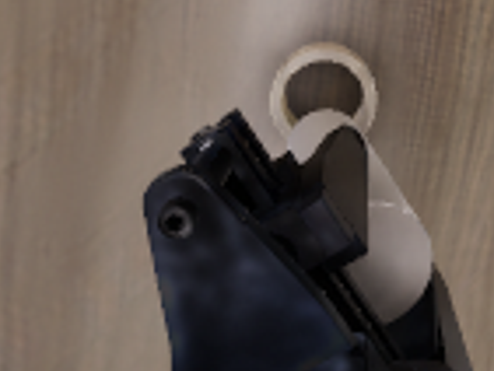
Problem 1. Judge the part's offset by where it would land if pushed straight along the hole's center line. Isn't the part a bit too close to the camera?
No

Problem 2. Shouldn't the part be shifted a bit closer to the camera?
Yes

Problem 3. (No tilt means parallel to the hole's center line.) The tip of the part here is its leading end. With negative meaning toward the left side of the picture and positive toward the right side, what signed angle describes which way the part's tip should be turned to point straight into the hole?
+7°

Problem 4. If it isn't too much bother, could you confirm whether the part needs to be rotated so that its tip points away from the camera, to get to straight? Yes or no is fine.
No
